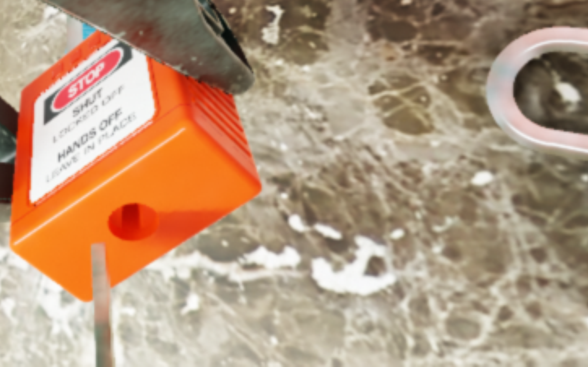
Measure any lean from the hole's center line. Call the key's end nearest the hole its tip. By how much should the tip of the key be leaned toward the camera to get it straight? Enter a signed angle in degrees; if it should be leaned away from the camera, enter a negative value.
4°

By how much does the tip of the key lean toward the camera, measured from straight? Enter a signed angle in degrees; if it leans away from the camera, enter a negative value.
-4°

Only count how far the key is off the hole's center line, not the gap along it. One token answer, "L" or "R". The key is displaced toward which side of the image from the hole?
L

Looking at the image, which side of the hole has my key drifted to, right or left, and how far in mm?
Left, 5.7 mm
